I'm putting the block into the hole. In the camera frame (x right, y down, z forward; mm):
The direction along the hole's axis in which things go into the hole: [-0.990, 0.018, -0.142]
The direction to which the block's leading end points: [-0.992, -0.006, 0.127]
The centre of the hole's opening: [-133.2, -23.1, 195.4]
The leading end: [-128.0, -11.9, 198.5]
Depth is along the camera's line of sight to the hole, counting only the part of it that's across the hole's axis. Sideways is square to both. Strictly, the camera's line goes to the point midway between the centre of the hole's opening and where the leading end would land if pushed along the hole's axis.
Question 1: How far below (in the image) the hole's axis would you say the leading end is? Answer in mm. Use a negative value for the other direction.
11.5

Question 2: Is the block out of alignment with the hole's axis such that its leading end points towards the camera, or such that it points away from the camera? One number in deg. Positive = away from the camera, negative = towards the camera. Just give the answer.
16

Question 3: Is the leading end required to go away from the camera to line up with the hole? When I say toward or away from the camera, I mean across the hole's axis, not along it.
No
